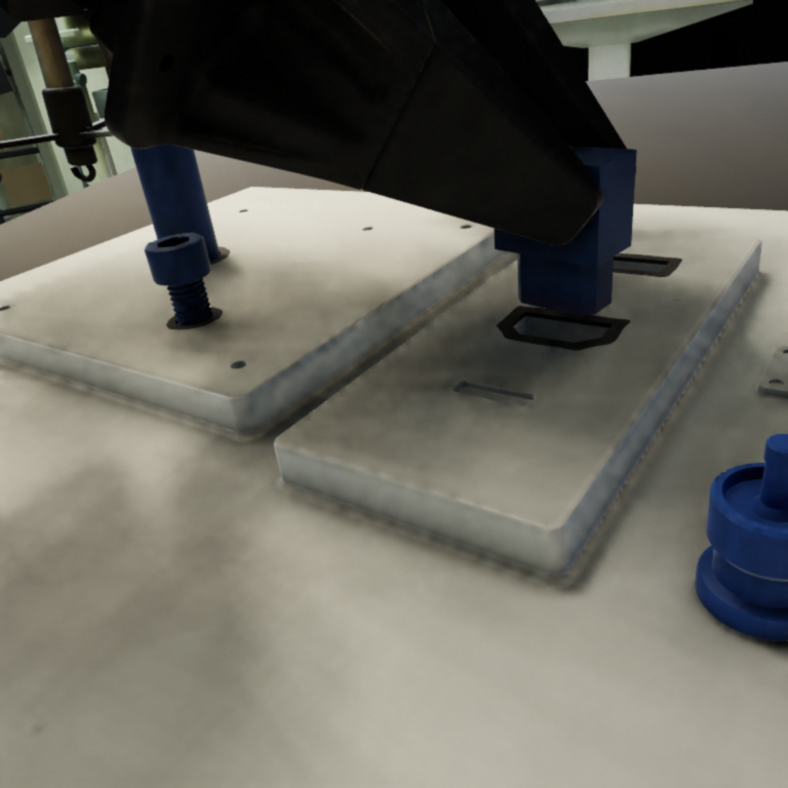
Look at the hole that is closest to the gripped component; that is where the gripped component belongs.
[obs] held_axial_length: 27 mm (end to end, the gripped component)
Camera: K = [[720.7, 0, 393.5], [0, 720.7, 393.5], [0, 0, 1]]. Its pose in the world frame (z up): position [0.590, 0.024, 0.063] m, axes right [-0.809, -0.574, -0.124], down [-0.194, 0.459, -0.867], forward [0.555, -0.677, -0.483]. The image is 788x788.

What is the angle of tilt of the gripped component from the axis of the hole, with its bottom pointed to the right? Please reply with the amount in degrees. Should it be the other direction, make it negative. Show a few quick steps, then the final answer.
Bottom at (560, 301)
10 mm back along its center line: (561, 250)
If it were straight, that would be at (560, 250)
The difference has a component of 1.1 px to the right
At about 5.72 px/mm, that's 1.1 / 5.72 = 0.2 mm
Its back end leans asin(0.2 / 10) = 1° that way, so its bottom points to the left
Answer: -1
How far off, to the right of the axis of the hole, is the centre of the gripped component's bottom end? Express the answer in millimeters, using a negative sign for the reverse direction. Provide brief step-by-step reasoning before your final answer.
Bottom at (560, 301), hole at (557, 327)
Gap along the axis ≈ 6.4 mm
Pushed straight in, it lands at (561, 332)
Its miss has a component of 4.0 px to the right
Scale that way ≈ 5.33 px/mm
Offset = 4.0 / 5.33 = 0.8 mm
Answer: 0.8
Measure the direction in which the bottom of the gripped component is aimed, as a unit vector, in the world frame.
[0.02, 0.01, -1.00]
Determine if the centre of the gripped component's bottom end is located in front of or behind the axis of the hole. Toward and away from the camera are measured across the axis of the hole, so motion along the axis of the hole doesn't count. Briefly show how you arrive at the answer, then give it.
Bottom at (560, 301), hole at (557, 327)
Gap along the axis ≈ 6.4 mm
Pushed straight in, it lands at (561, 332)
Its miss has a component of 5.2 px toward the viewer
Scale that way ≈ 2.2 px/mm
Offset = 5.2 / 2.2 = 2.4 mm
Answer: in front
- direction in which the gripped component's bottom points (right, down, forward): [0.11, 0.87, 0.49]
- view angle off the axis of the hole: 65°
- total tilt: 1°
